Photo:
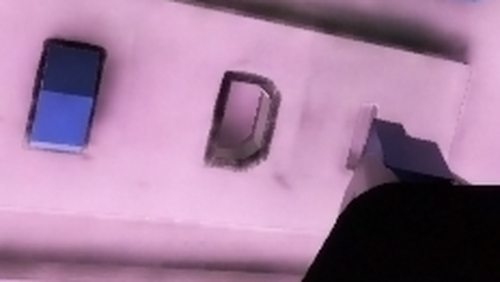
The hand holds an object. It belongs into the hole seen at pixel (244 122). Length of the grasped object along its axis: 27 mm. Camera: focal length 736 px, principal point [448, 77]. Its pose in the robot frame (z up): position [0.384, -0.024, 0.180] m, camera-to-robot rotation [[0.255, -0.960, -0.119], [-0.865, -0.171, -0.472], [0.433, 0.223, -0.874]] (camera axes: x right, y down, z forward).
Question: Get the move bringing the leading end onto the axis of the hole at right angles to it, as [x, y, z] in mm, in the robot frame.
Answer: [-5.0, 19.6, 0.0]
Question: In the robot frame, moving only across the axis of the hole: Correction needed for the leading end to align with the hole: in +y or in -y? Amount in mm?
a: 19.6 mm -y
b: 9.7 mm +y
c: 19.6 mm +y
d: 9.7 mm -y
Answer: c
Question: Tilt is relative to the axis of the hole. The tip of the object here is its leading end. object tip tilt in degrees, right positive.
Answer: 13.7
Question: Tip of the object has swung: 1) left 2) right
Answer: 2
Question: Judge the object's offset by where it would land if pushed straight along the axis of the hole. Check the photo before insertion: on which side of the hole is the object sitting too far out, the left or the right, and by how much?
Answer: The right, 20.2 mm
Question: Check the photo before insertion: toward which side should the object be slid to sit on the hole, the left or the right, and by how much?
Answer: The left, 20.2 mm
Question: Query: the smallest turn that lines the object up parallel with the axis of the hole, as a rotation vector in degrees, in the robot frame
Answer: [12, 8, 0]
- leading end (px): [383, 162]
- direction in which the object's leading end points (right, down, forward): [-0.21, -0.31, 0.93]
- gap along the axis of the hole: 35.4 mm
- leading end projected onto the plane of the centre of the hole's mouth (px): [330, 114]
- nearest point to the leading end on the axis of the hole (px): [281, 175]
